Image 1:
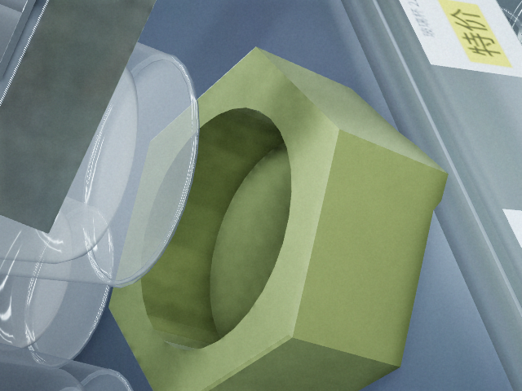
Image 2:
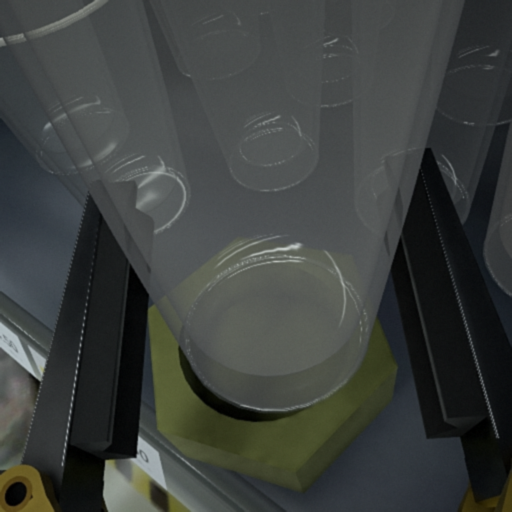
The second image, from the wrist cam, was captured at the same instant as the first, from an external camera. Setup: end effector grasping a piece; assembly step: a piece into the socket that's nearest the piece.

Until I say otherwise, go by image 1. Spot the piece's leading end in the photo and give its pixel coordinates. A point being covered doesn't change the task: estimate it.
(143, 171)

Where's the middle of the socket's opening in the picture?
(210, 226)

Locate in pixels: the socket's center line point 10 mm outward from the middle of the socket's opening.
(179, 216)

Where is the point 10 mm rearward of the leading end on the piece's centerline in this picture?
(108, 162)

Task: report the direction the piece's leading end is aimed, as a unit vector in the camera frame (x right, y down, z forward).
[0.83, 0.21, 0.51]

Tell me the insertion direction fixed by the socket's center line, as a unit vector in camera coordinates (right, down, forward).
[0.78, 0.27, 0.56]

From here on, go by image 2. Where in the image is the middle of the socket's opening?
(262, 334)

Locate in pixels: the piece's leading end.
(275, 327)

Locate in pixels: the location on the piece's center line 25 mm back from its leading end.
(270, 282)

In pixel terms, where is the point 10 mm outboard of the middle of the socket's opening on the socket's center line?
(258, 322)

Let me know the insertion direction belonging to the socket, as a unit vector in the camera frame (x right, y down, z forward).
[0.16, 0.58, 0.80]

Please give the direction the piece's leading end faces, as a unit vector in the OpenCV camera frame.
[0.10, 0.65, 0.76]

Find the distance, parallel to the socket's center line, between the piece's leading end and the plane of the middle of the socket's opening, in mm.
20.5 mm

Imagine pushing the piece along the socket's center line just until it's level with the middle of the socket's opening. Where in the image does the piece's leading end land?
(282, 352)

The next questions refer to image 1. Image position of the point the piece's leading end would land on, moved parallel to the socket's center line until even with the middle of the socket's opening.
(206, 193)

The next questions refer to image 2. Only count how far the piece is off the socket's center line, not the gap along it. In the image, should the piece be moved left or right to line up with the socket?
Left

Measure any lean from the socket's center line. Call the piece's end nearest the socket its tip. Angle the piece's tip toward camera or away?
away

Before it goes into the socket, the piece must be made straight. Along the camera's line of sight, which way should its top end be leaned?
Toward the camera

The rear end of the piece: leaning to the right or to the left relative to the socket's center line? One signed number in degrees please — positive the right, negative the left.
5

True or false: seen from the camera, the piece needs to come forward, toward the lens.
False

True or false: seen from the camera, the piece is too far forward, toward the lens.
True
